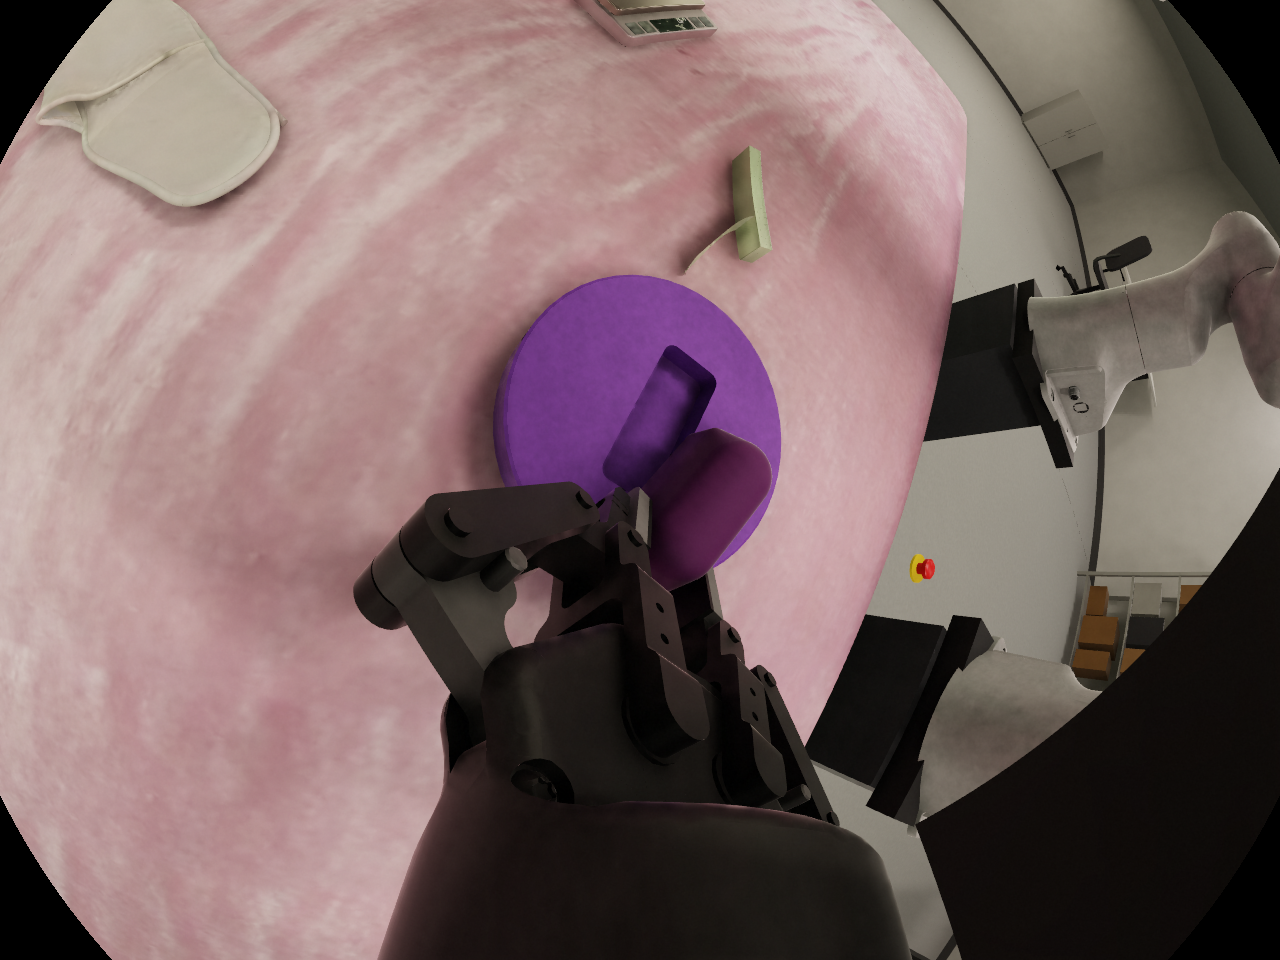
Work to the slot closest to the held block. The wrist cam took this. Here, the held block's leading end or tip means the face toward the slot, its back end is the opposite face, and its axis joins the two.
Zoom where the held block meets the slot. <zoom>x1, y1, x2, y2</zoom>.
<zoom>440, 260, 1040, 860</zoom>
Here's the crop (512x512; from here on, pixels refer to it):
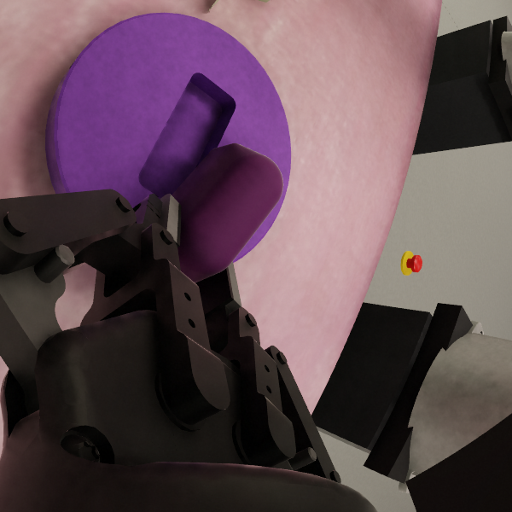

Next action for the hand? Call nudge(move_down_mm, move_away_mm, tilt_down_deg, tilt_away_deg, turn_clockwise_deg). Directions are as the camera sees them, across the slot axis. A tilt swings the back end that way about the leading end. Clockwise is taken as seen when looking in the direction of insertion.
nudge(-34.2, 7.0, 0, 3, -14)
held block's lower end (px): [194, 212]
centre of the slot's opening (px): [191, 138]
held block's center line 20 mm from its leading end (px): [216, 212]
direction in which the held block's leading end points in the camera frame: [-0.41, 0.05, 0.91]
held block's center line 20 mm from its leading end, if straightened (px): [218, 211]
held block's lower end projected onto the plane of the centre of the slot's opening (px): [191, 212]
